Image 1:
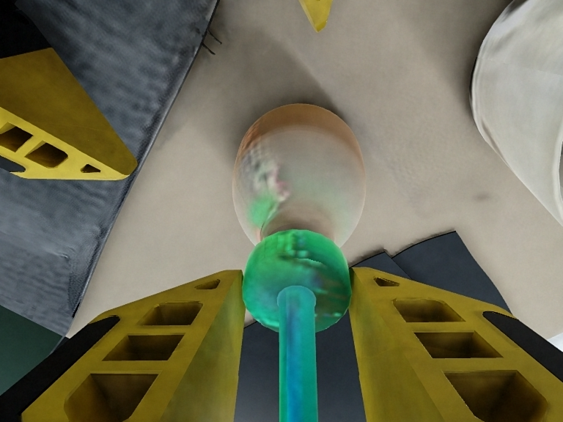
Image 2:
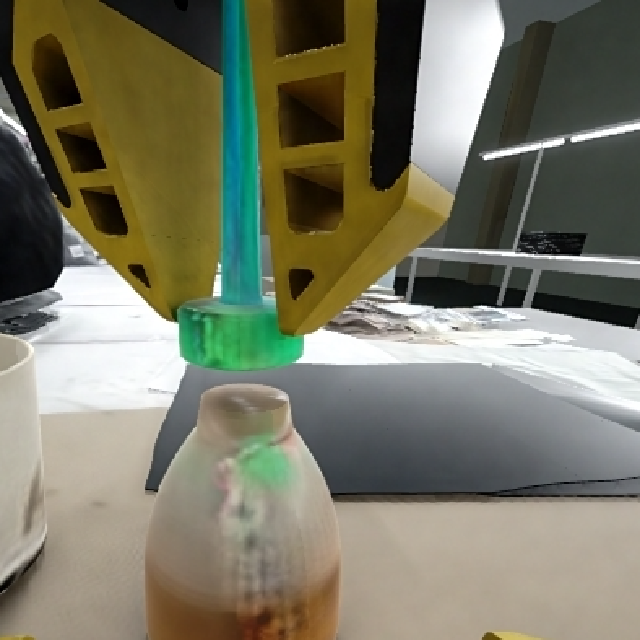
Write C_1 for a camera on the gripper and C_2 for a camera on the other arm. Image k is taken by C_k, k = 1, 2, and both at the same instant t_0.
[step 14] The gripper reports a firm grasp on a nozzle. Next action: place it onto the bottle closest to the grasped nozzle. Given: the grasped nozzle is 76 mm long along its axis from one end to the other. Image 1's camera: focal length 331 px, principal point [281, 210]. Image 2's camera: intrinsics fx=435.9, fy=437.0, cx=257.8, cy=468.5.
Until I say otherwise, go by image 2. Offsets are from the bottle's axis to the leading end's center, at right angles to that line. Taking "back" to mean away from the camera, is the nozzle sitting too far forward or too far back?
too far forward

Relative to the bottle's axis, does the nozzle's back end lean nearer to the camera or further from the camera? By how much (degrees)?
nearer, 1 degree

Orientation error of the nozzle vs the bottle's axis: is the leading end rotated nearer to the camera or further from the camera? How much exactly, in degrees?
further, 1 degree

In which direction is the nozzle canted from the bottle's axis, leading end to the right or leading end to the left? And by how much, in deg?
right, 1 degree

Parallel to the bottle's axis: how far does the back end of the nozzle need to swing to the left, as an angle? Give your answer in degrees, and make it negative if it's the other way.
-1

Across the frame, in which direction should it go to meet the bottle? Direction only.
right

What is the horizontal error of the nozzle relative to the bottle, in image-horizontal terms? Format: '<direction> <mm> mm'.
left 1 mm

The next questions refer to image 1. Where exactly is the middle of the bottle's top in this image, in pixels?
[297, 252]

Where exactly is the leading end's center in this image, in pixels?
[296, 271]

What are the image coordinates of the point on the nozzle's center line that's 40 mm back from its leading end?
[296, 392]

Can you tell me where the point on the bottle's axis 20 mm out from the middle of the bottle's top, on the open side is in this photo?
[296, 293]

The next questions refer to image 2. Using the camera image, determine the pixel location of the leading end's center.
[242, 354]

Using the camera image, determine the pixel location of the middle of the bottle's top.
[245, 396]

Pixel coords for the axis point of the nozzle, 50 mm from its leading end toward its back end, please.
[237, 108]

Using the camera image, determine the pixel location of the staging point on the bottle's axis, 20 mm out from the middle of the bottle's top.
[245, 321]

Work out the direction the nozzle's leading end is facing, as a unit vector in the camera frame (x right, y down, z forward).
[0.00, 0.87, 0.49]

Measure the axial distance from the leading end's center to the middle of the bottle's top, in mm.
12 mm

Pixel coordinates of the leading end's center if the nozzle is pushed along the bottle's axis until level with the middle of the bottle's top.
[241, 398]

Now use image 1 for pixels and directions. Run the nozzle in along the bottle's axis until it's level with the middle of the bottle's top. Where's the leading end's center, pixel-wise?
[297, 249]
